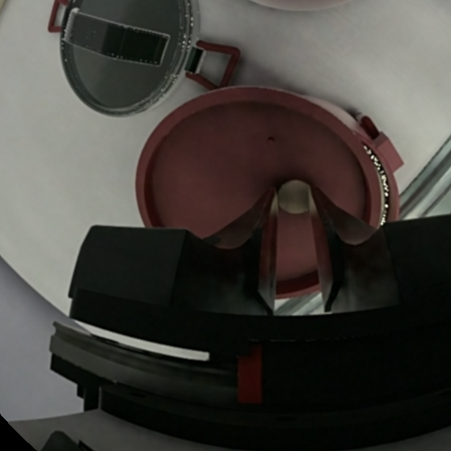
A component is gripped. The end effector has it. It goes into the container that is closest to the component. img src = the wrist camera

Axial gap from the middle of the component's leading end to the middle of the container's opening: 3.8 mm
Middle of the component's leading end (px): (255, 206)
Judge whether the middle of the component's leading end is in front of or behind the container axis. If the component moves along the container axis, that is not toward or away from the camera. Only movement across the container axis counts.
In front
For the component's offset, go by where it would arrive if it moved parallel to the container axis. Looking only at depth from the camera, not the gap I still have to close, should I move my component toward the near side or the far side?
Toward the far side.
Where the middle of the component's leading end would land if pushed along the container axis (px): (256, 203)
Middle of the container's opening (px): (291, 224)
